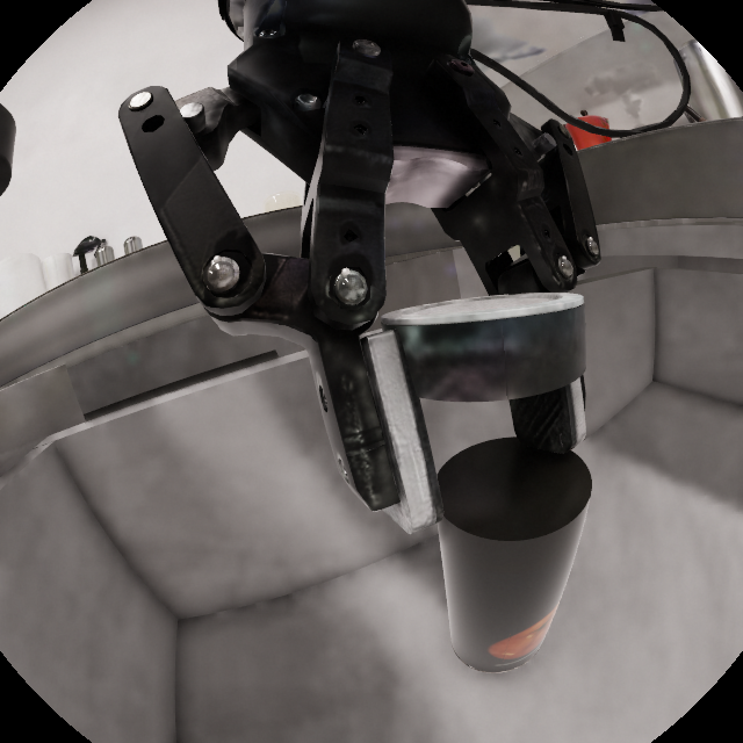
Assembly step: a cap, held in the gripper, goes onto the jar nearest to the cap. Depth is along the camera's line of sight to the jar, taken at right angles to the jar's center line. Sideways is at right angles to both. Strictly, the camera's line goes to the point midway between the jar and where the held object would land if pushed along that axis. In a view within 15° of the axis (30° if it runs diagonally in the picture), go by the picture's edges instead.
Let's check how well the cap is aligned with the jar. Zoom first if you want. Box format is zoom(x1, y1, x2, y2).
zoom(300, 220, 670, 590)
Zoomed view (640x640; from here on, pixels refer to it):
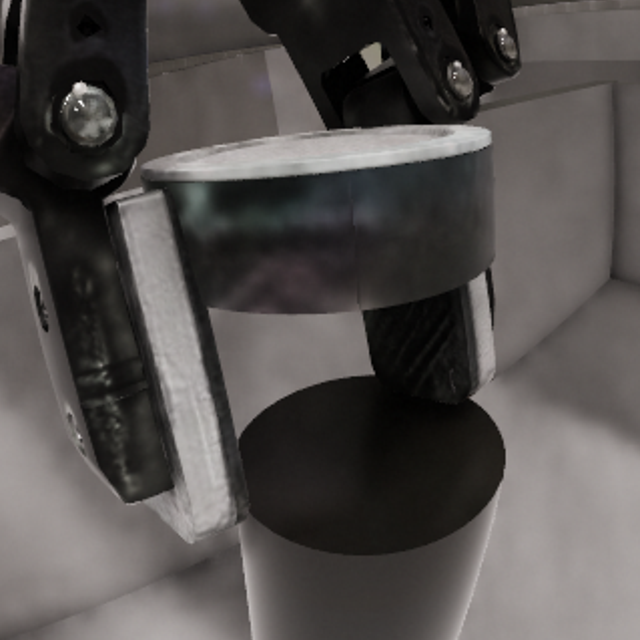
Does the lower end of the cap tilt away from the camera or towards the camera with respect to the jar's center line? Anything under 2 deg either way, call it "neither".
towards
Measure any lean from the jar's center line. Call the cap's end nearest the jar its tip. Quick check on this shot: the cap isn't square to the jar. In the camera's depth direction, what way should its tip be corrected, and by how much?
Away from the camera, 3.6°
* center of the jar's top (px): [368, 448]
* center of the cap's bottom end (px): [325, 250]
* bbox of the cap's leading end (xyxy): [157, 214, 494, 314]
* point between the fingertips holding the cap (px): [330, 455]
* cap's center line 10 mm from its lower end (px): [317, 165]
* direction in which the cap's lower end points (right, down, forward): [0.17, 0.96, 0.23]
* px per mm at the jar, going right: 6.9
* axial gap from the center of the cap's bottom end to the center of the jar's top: 30.3 mm
